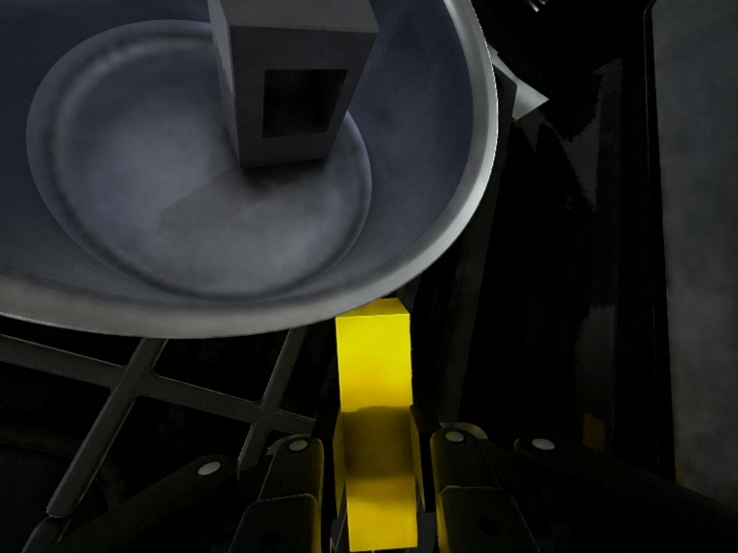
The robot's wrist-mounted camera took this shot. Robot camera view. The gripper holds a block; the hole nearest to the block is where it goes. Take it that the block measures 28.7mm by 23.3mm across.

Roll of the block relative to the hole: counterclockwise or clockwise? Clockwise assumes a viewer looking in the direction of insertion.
Counterclockwise
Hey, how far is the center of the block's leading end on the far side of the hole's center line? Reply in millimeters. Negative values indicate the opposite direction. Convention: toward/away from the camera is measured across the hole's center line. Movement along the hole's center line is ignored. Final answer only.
3.0
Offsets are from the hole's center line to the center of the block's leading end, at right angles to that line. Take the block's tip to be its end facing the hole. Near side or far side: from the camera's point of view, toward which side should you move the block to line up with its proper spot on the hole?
Near side
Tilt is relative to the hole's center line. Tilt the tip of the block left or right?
Left
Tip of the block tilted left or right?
Right
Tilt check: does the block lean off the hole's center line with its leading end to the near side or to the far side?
Near side
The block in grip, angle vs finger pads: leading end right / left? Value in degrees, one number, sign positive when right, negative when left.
1
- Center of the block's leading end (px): (370,306)
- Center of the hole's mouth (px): (301,106)
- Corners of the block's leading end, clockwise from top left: (341,300), (397,297), (409,313), (335,317)
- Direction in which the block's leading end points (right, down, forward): [-0.05, -0.99, -0.10]
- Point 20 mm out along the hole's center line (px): (318,156)
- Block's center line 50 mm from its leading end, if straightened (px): (417,440)
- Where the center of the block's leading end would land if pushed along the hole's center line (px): (303,111)
